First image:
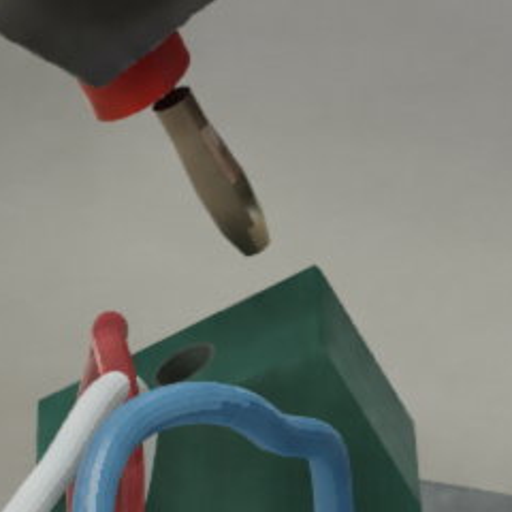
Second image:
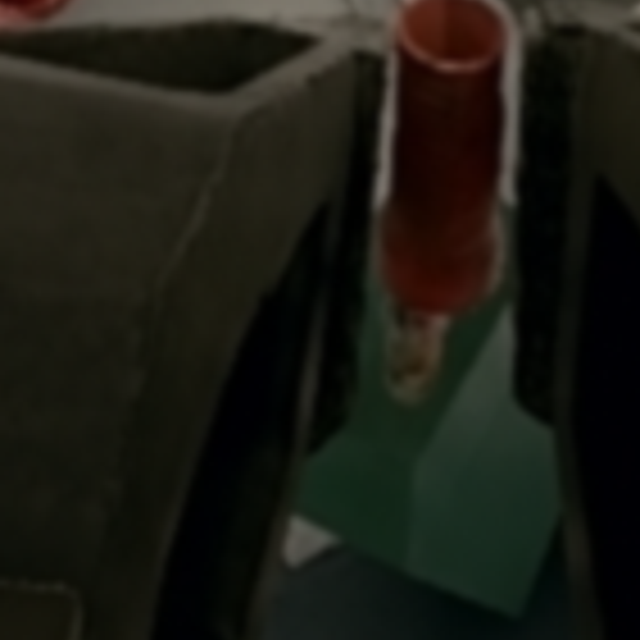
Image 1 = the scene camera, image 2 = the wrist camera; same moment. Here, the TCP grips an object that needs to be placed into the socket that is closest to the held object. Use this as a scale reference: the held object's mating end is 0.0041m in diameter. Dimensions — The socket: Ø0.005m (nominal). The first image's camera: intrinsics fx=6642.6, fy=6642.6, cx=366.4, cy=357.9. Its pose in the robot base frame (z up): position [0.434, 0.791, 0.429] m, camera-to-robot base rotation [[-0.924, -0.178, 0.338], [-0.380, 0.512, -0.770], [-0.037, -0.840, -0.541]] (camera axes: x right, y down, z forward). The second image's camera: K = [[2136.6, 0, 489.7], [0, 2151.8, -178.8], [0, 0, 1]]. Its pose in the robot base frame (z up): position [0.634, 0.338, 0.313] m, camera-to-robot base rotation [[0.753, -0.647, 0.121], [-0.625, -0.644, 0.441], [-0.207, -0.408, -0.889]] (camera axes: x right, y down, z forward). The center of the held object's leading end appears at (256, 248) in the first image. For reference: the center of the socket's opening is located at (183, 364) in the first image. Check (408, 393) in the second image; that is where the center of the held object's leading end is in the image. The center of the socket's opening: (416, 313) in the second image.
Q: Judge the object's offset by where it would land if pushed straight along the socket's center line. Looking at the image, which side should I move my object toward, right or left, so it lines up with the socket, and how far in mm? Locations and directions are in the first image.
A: Left, 9.8 mm
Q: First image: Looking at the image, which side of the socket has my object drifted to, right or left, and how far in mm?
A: Right, 9.8 mm
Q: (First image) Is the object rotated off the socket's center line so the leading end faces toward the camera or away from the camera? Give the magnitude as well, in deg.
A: toward, 1°
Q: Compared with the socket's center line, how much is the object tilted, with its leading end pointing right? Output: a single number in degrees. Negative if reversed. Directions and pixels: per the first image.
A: -3
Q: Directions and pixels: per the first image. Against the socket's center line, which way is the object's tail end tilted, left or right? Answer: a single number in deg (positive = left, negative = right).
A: -3
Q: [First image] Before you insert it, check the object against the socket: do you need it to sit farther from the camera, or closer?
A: Closer
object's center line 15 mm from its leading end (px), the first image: (172, 92)
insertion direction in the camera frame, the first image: [0.47, 0.77, 0.43]
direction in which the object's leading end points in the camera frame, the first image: [0.43, 0.80, 0.41]
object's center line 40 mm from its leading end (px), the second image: (437, 80)
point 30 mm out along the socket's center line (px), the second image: (434, 76)
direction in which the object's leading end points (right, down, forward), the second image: [-0.07, 0.68, 0.73]
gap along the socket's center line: 4.5 mm
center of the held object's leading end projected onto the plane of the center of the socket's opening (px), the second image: (406, 424)
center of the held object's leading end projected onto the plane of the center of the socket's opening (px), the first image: (283, 292)
